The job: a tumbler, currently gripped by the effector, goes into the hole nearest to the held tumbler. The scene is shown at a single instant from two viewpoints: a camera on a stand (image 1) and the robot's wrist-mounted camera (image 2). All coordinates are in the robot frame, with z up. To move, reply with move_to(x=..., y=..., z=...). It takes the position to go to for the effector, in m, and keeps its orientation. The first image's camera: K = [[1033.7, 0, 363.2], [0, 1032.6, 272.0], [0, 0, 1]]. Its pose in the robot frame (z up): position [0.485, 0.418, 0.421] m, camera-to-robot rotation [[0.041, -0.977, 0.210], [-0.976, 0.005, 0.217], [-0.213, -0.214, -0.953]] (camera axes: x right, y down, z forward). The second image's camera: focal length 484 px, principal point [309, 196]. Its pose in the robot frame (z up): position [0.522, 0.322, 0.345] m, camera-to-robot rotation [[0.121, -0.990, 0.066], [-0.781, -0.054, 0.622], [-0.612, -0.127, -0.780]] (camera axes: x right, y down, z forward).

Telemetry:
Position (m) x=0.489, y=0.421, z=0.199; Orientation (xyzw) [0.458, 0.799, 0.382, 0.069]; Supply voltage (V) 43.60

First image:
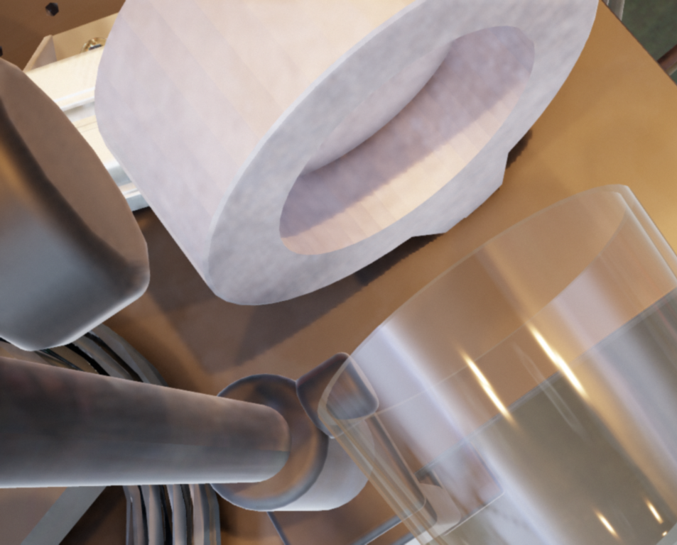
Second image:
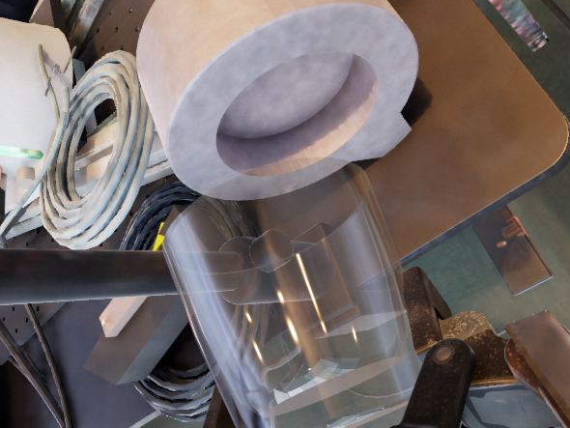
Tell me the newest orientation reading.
[0.458, 0.799, 0.382, 0.069]
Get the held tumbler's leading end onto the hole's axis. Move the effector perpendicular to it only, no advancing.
move_to(x=0.498, y=0.410, z=0.165)
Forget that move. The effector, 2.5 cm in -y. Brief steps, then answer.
Now at x=0.489, y=0.421, z=0.199
Move by x=0.000, y=-0.025, z=0.000
x: 0.489 + 0.000 = 0.489
y: 0.421 - 0.025 = 0.396
z: 0.199 + 0.000 = 0.199
Answer: move_to(x=0.489, y=0.396, z=0.199)
